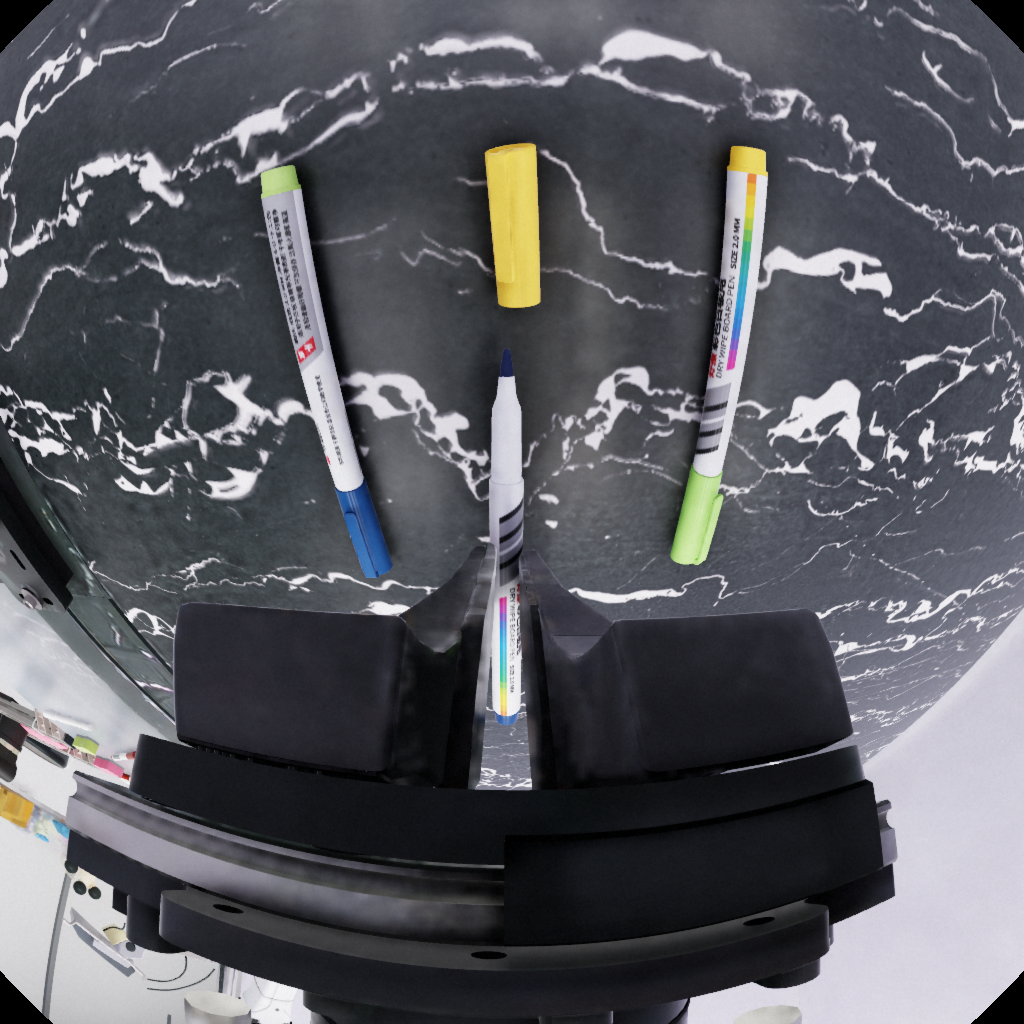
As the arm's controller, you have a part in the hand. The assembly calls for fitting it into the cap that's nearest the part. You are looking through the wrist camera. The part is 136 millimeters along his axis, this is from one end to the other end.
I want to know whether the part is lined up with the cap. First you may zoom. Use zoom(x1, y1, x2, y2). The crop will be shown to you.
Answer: zoom(390, 250, 610, 470)
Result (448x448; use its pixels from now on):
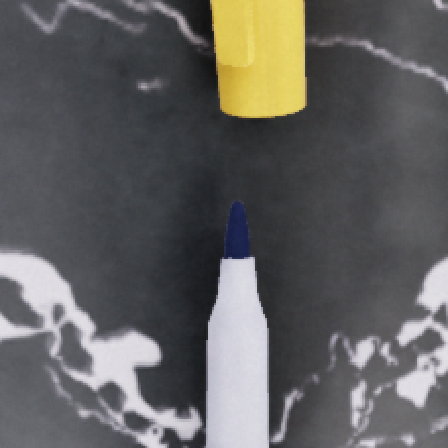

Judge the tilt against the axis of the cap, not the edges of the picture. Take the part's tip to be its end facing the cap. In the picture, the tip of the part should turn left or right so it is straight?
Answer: left

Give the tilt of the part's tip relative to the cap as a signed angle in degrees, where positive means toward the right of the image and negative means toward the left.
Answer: +4°

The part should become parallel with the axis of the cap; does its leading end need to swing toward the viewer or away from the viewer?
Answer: Toward

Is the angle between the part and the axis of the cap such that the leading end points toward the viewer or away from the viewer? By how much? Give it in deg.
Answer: 16 degrees away

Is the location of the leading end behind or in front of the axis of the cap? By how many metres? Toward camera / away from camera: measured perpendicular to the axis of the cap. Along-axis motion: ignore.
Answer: 0.0027 m in front

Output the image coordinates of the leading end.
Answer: (237, 200)

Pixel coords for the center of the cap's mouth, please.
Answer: (263, 106)

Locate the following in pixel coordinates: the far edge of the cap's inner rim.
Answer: (262, 97)

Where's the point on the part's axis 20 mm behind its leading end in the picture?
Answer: (237, 348)

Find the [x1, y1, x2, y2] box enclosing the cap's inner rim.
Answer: [226, 97, 300, 116]

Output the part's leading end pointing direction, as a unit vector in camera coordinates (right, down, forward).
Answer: [0.01, -0.91, -0.41]

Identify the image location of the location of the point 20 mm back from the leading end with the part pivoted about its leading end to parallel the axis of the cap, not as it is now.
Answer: (246, 333)

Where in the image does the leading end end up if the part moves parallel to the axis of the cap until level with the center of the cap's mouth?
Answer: (231, 113)
